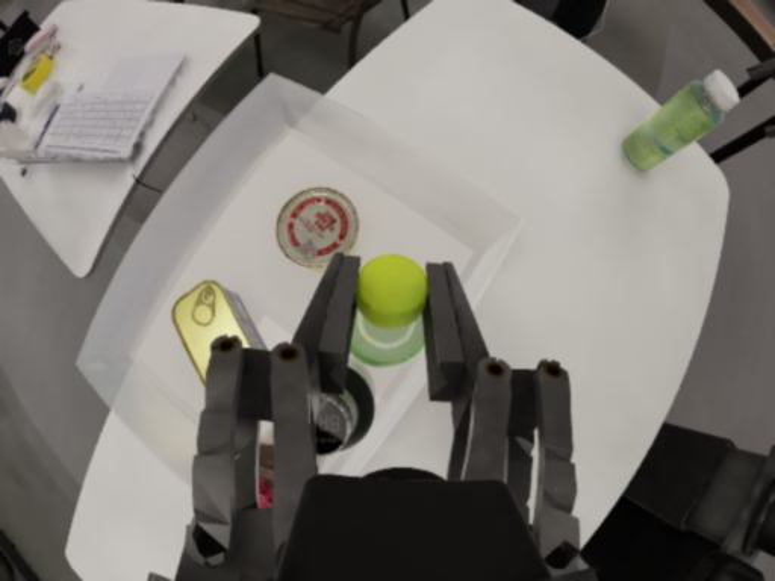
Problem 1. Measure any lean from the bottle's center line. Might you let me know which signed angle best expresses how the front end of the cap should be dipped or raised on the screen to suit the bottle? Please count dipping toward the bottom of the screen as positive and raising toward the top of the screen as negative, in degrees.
-23°

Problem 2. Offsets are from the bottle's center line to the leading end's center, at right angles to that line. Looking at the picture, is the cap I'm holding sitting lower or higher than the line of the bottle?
higher
